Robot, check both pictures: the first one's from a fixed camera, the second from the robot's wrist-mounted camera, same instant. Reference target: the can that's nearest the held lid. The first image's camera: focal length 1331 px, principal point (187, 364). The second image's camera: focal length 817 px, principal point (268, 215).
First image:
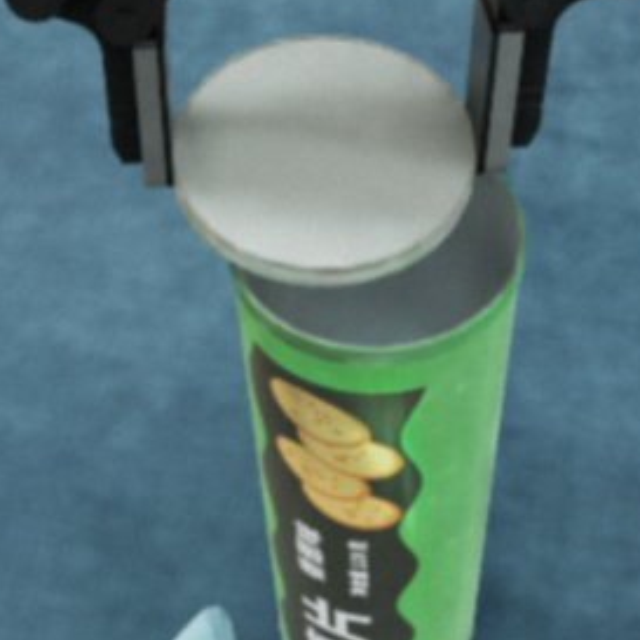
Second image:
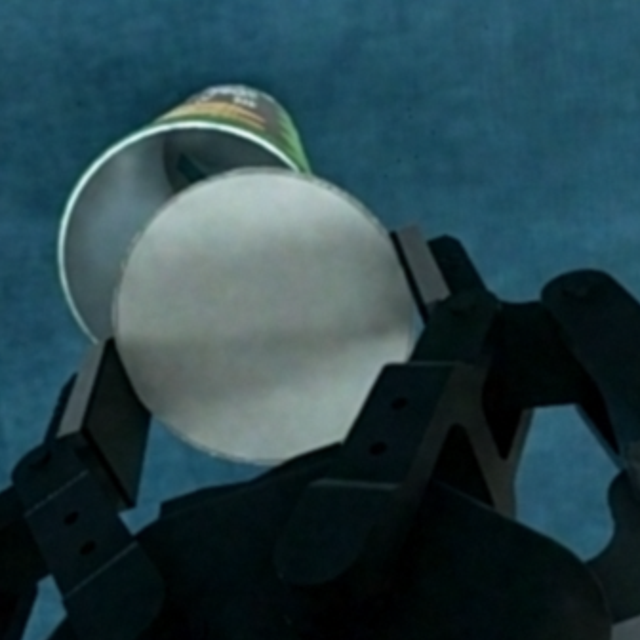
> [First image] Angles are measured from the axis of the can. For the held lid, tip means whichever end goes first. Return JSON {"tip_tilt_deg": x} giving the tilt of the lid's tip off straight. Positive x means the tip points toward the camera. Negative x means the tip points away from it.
{"tip_tilt_deg": -5}

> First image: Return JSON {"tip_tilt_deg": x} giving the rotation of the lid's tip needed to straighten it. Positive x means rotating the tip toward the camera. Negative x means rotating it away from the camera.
{"tip_tilt_deg": 5}

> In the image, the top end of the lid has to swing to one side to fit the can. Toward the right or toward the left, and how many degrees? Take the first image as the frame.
Toward the left, 4°

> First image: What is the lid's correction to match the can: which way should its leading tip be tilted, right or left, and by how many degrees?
Right, 4 degrees

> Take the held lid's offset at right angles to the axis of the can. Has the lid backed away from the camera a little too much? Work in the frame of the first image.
Yes

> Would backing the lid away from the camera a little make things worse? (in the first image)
Yes

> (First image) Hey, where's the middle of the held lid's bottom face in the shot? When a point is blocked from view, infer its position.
(321, 164)

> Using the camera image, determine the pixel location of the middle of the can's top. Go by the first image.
(374, 232)

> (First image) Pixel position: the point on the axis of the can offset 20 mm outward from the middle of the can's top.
(373, 170)

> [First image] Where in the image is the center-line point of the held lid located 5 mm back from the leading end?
(322, 149)

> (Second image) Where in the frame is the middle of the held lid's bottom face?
(264, 313)

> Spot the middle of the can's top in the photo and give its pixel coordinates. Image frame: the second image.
(196, 259)

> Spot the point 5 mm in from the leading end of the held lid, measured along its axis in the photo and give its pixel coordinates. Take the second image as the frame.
(262, 319)

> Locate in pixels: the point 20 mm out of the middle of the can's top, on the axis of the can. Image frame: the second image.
(188, 282)

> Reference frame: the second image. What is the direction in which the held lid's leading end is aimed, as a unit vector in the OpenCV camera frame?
[0.08, -0.14, 0.99]

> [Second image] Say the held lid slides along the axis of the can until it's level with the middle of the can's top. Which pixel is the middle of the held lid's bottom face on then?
(264, 305)

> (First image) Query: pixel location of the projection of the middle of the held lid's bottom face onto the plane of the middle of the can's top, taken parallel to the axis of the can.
(322, 181)
